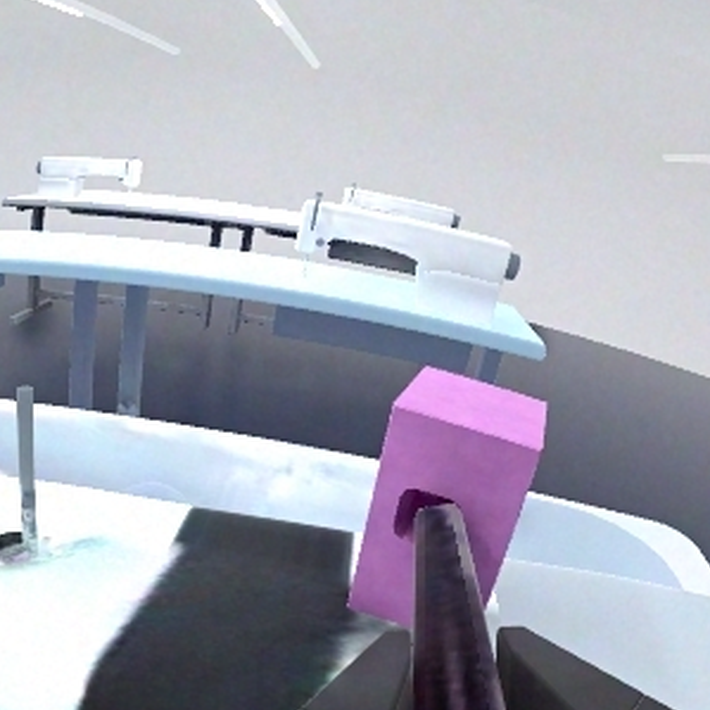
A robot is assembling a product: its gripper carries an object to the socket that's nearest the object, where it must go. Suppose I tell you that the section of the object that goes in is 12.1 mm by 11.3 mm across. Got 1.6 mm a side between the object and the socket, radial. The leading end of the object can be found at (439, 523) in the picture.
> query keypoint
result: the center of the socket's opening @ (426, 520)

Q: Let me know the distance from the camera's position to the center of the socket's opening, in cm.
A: 17.0 cm
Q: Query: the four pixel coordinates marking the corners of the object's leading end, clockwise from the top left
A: (414, 506), (457, 499), (463, 539), (421, 545)
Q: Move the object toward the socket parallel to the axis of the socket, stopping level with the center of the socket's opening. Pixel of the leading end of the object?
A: (441, 517)
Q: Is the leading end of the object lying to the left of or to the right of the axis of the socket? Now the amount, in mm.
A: right, 3.2 mm
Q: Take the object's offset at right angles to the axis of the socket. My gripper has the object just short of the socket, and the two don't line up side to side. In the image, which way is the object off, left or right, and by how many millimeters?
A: Right, 3.2 mm
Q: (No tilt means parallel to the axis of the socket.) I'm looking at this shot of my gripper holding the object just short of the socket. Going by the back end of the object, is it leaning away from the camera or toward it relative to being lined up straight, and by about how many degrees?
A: Toward the camera, 4.8°
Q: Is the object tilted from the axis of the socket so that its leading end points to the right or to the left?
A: left
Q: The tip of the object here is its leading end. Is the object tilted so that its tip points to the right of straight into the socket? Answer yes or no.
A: no
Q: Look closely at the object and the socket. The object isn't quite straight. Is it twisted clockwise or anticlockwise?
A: anticlockwise
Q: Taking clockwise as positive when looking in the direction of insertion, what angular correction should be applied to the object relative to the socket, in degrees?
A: 23.2°
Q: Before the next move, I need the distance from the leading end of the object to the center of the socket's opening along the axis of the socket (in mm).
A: 2.9 mm
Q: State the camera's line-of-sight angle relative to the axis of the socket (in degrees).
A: 27.4°
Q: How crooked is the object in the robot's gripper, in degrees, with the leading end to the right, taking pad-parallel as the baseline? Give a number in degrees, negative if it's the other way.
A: 1.5
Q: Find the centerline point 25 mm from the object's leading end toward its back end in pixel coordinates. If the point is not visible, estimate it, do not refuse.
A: (444, 574)
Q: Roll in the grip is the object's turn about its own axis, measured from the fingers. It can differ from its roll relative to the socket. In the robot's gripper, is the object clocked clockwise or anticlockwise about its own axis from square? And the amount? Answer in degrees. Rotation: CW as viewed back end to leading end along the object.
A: anticlockwise, 8.5°
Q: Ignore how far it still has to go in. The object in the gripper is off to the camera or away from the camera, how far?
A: To the camera, 2.2 mm.
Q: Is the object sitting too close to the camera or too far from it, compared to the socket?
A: Too close
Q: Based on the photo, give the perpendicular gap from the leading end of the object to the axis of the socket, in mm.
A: 3.9 mm
